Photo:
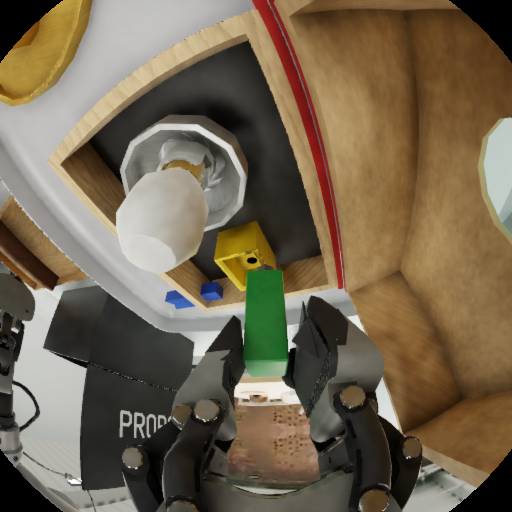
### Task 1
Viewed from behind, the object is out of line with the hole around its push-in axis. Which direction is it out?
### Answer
Clockwise
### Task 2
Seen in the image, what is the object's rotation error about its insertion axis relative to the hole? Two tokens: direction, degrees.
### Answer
clockwise 17
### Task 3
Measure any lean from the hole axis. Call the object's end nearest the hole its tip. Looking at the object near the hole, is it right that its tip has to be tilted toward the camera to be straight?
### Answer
Yes
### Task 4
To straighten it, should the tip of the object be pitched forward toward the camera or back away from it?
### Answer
The tip should be pitched forward toward the camera.
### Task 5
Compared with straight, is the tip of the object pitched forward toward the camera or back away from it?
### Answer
The tip is pitched back away from the camera.
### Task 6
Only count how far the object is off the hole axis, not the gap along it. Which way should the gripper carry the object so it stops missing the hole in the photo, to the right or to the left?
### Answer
It should carry it to the left.
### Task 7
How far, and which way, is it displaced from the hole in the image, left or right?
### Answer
10.7 mm right
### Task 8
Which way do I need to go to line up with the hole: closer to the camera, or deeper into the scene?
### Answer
Deeper into the scene.
